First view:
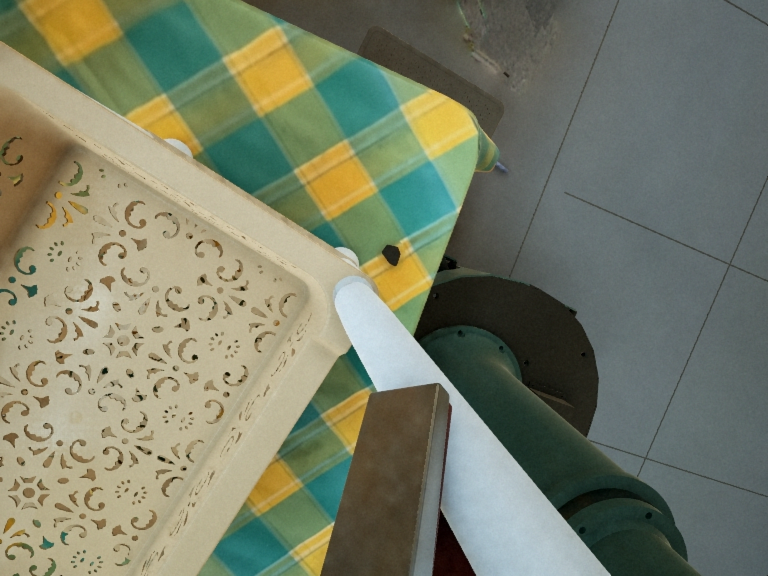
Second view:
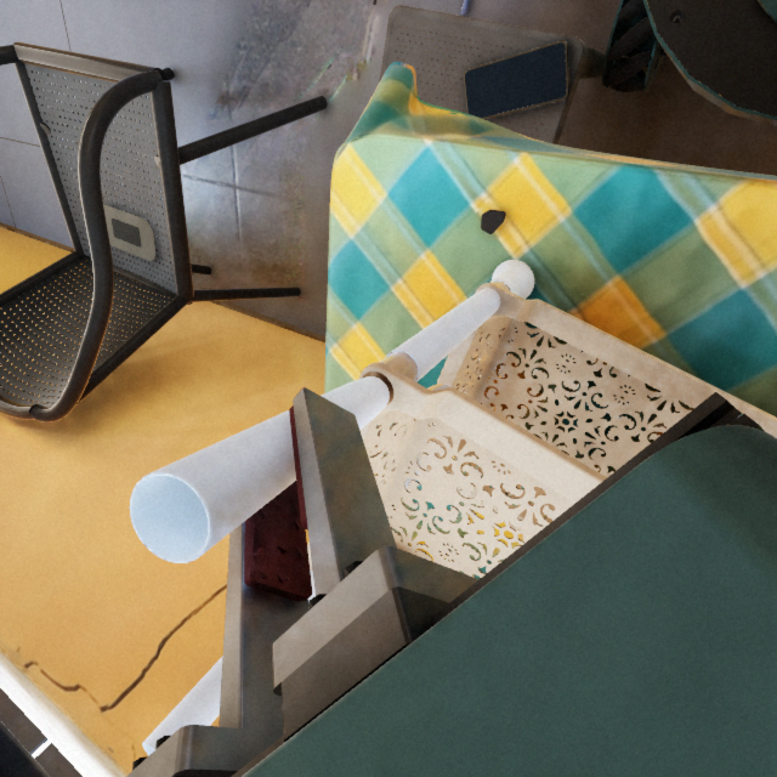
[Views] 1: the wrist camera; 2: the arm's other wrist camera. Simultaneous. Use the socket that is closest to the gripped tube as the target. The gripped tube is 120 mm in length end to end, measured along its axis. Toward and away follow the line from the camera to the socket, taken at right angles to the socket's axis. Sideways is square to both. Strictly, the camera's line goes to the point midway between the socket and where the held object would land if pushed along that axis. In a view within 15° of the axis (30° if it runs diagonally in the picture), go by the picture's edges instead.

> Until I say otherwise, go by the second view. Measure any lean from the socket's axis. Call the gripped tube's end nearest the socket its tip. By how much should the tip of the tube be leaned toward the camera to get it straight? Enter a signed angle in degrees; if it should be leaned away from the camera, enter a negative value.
21°
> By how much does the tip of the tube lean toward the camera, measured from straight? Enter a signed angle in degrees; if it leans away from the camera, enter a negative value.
-21°
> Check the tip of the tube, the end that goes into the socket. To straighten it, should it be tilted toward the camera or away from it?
Toward the camera
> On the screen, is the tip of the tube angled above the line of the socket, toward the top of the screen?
No
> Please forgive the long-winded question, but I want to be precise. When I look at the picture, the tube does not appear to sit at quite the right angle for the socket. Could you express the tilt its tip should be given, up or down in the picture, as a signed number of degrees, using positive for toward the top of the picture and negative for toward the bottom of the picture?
+2°
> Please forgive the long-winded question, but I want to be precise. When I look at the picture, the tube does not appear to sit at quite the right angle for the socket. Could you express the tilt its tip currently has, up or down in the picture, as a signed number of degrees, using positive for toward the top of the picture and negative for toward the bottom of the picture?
-2°
